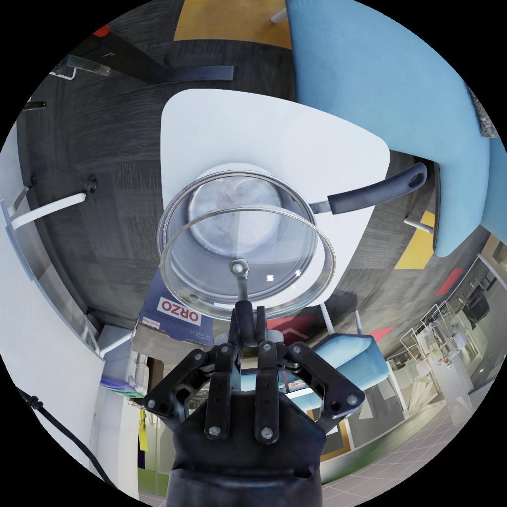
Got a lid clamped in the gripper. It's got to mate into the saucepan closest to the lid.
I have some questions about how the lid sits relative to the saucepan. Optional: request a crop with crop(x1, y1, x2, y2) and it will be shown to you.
crop(130, 90, 390, 350)
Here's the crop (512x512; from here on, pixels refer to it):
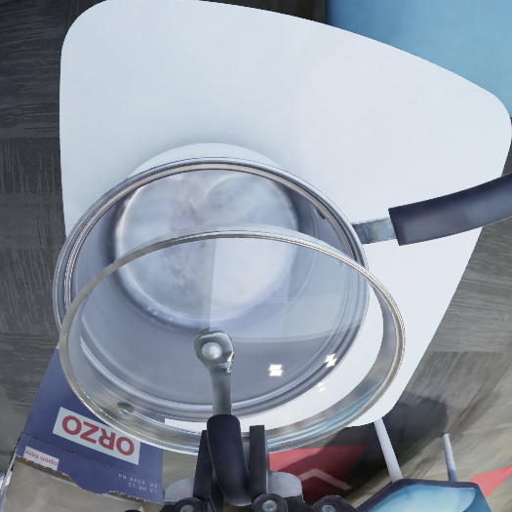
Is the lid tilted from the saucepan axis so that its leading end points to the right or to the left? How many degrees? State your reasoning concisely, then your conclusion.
Leading end at (232, 360)
50 mm back along its center line: (235, 451)
If it were straight, that would be at (241, 443)
The difference has a component of 6.3 px to the left
At about 2.39 px/mm, that's 6.3 / 2.39 = 2.6 mm
Its tail end leans asin(2.6 / 50) = 3° that way, so its leading end points to the right
Answer: right, 3 degrees
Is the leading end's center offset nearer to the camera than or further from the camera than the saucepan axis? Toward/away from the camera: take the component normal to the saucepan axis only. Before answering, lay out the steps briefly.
Leading end at (232, 360), saucepan at (212, 322)
Gap along the axis ≈ 22.6 mm
Pushed straight in, it lands at (229, 332)
Its miss has a component of 11.5 px further from the camera
Scale that way ≈ 1.44 px/mm
Offset = 11.5 / 1.44 = 8.0 mm
Answer: further
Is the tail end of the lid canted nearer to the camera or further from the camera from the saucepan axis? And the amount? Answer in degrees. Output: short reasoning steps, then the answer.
If it were straight, the lid would be seen about 44° from end-on
It's seen about 51° from end-on
Its tail end leans 51 - 44 = 7° further from the camera, so its leading end points nearer to the camera
Answer: further, 7 degrees
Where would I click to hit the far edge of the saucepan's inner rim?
(222, 419)
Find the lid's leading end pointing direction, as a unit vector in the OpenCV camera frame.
[-0.04, -0.71, 0.71]
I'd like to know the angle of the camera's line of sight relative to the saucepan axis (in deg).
38 degrees
